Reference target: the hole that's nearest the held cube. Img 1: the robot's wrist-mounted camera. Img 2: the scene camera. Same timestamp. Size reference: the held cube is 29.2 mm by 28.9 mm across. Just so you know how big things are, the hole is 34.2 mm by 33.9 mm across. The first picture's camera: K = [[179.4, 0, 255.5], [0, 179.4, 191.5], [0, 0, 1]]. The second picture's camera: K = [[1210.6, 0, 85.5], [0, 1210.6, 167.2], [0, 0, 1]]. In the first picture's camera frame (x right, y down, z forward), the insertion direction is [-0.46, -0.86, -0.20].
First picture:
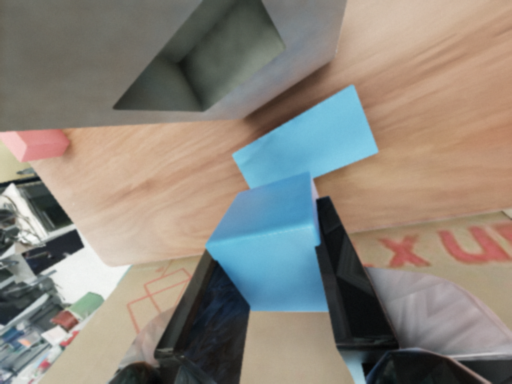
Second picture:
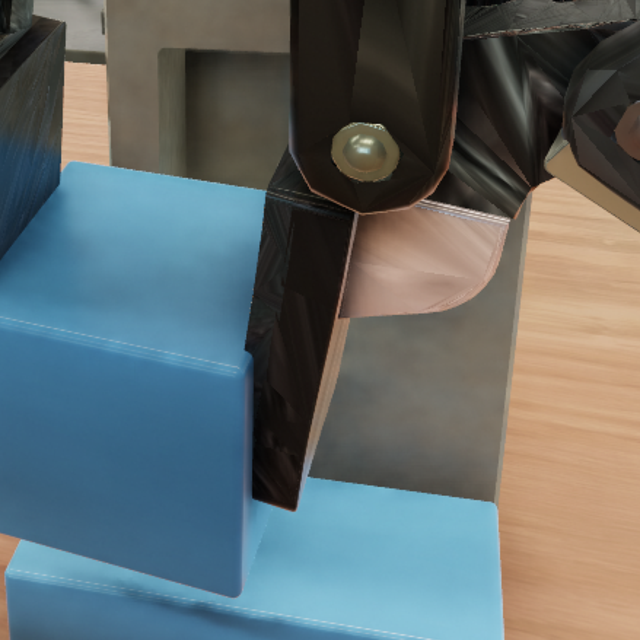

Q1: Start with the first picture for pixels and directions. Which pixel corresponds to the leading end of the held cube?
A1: [262, 203]
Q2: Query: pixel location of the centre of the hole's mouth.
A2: [212, 74]
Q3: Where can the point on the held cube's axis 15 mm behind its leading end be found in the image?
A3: [280, 240]
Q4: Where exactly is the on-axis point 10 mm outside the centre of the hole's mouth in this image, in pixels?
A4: [232, 112]
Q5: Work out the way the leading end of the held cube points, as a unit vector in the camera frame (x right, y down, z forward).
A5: [-0.41, -0.83, -0.37]
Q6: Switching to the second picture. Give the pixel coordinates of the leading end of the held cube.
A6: [191, 283]
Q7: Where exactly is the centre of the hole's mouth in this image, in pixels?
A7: [277, 169]
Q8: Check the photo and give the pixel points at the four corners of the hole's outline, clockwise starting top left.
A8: [157, 46], [409, 58], [394, 289], [161, 267]
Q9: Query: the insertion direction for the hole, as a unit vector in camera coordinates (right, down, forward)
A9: [0.28, -0.37, 0.88]
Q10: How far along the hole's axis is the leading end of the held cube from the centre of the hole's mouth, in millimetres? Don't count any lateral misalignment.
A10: 35.8 mm
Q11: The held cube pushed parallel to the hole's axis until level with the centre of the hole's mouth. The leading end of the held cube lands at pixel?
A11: [244, 168]
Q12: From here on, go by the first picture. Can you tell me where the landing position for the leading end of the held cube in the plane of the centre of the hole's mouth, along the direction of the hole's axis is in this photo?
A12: [200, 85]
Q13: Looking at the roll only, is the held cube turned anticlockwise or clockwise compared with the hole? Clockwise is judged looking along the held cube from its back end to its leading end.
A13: clockwise
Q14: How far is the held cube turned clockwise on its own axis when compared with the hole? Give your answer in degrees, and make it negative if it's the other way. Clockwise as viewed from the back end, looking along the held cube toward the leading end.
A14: 2
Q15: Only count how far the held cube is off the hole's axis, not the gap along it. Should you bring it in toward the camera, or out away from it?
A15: In toward the camera
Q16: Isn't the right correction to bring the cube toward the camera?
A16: Yes
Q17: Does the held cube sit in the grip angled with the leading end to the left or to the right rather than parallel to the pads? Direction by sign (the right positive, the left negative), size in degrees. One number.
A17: 1
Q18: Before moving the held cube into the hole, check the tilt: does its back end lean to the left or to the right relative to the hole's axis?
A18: left
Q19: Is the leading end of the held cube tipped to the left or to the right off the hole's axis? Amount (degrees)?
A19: right, 2°
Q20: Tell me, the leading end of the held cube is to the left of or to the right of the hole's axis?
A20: left
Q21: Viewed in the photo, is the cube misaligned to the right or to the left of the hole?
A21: Left
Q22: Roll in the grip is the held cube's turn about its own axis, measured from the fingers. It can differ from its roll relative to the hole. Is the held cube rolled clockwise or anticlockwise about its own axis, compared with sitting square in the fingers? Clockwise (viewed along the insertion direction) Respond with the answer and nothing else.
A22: anticlockwise
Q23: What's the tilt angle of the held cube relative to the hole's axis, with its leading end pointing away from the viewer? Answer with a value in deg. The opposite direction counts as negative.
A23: -10
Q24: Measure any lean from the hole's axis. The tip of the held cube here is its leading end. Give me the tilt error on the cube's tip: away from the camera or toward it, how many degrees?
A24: Toward the camera, 10°
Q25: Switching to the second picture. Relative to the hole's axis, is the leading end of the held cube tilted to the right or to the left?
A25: right
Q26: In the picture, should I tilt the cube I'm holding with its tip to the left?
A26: Yes
